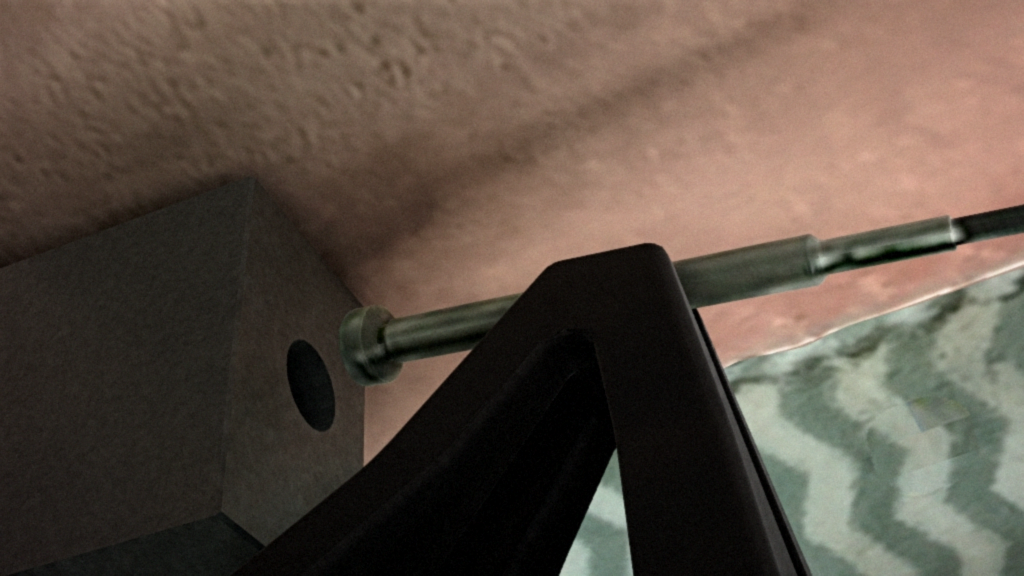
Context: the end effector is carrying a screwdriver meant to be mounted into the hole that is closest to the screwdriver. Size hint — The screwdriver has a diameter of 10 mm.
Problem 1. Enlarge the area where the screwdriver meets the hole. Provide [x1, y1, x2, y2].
[180, 160, 590, 570]
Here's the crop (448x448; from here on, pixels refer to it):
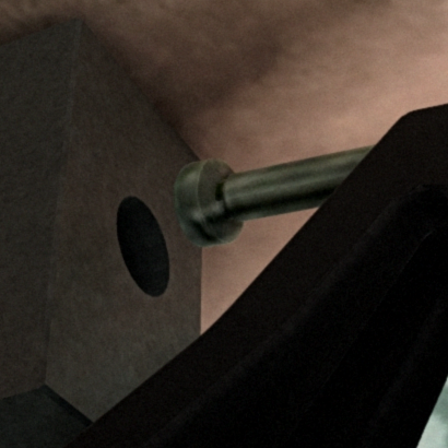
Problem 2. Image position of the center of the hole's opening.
(143, 246)
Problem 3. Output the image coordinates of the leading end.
(193, 206)
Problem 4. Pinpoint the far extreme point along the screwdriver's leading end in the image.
(215, 200)
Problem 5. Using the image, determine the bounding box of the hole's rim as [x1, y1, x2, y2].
[116, 195, 169, 297]
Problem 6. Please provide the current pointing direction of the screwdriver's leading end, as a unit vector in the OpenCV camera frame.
[-0.88, 0.18, 0.43]
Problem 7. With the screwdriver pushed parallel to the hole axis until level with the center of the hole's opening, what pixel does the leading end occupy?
(119, 229)
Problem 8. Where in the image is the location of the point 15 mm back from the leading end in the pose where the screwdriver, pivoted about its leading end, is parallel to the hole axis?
(309, 168)
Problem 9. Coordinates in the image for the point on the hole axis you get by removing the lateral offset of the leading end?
(215, 223)
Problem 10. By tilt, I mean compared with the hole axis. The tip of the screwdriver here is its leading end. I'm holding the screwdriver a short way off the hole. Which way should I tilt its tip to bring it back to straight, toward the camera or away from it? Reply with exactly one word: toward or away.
toward
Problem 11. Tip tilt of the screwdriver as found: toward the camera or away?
As found, the tip is tilted 10.6° away from the camera.
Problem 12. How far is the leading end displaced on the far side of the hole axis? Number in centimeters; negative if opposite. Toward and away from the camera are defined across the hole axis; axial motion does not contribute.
-0.5
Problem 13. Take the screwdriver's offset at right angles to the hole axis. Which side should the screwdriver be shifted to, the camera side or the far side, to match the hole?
The far side, 5 mm.
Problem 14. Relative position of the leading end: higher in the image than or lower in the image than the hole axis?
higher
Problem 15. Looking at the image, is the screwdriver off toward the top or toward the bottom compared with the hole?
It's off toward the top of the image.
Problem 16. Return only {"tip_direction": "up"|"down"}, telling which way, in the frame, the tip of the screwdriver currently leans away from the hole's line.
{"tip_direction": "up"}
